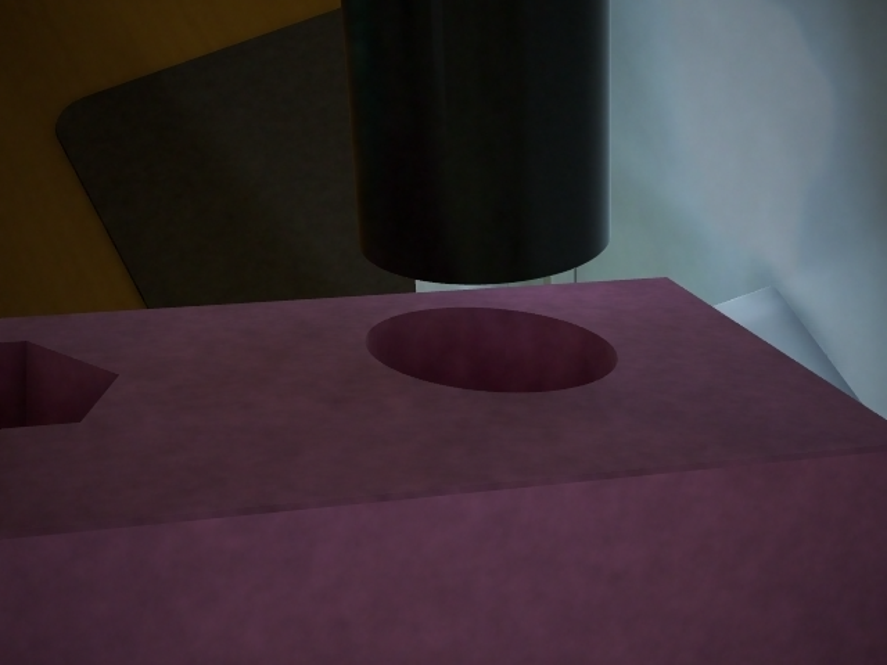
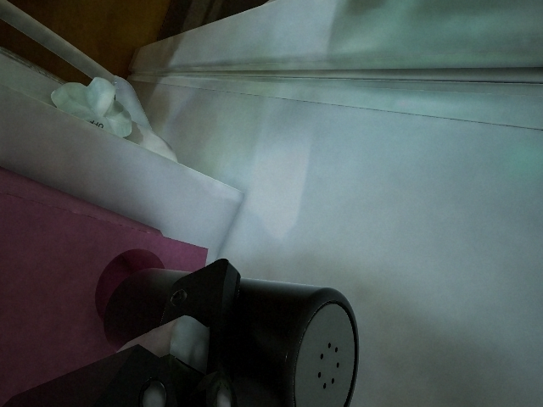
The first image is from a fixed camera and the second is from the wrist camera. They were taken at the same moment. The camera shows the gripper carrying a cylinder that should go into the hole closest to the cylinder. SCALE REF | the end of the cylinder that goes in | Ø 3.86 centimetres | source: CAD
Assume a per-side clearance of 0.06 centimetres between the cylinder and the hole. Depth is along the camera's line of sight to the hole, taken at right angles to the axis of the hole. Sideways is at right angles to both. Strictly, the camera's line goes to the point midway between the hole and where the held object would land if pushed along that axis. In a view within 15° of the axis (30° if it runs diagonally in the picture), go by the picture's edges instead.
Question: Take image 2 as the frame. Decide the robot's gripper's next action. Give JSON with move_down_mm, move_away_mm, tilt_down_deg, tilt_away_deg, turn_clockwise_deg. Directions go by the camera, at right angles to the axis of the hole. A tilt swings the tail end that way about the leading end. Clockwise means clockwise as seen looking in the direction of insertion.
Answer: {"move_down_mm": -8.5, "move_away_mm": 5.4, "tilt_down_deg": -2, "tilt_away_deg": 7, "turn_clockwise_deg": 0}
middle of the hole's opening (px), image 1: (491,347)
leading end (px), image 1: (484,239)
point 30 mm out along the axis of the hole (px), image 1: (506,163)
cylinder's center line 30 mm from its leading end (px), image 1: (477,45)
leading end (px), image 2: (147,311)
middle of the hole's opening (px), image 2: (134,289)
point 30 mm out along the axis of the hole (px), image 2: (176,296)
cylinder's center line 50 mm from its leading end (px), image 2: (225,334)
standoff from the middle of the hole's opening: 20.5 mm
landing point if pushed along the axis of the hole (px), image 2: (119,305)
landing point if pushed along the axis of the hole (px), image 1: (474,367)
